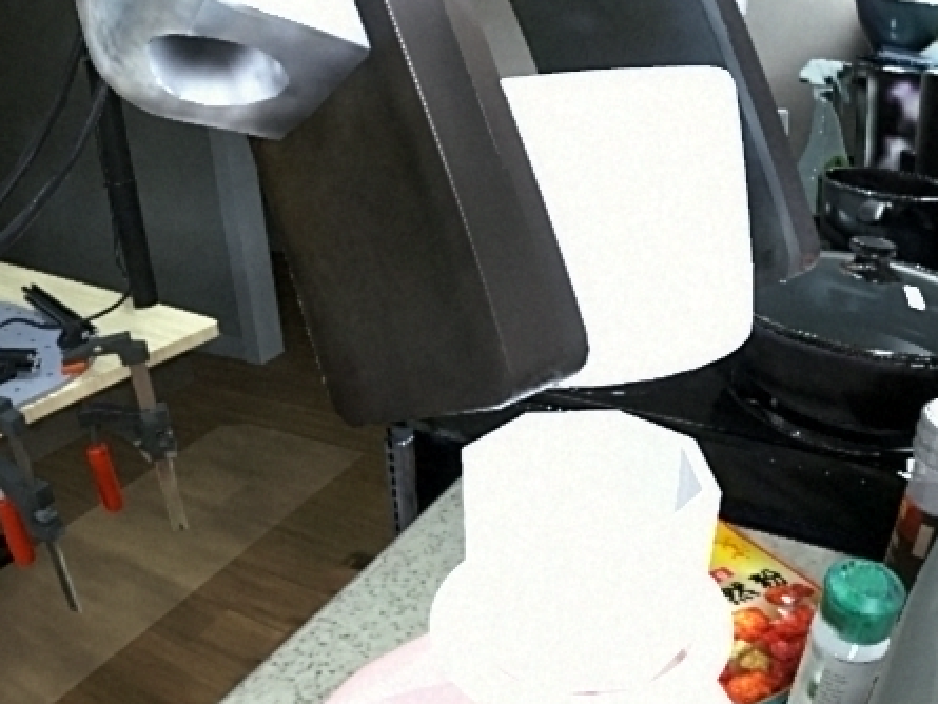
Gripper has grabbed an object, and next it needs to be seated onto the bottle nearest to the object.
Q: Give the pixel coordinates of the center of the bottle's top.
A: (587, 469)
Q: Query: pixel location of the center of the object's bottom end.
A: (572, 328)
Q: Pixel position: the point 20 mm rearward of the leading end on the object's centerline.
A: (553, 100)
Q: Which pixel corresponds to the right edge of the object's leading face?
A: (748, 325)
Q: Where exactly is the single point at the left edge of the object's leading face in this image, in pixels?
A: (399, 336)
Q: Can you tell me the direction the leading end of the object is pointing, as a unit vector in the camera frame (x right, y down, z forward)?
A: [0.15, 0.90, 0.40]
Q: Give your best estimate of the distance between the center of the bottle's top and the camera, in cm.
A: 8.0 cm
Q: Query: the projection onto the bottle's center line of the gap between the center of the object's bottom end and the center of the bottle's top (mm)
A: 14.0 mm
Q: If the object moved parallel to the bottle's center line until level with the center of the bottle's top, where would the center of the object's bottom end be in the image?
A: (570, 465)
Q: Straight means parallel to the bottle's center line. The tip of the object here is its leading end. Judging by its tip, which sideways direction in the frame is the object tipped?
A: Right
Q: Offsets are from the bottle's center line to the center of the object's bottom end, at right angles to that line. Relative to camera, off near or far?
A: Far
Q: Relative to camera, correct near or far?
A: Near
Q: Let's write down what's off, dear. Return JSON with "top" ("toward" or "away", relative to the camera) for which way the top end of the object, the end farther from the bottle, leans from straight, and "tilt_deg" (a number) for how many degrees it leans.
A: {"top": "away", "tilt_deg": 5}
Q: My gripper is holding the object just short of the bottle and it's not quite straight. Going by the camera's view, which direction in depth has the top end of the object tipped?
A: Away from the camera
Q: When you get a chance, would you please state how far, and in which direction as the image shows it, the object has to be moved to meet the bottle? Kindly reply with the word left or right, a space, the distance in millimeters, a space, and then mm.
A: right 1.7 mm
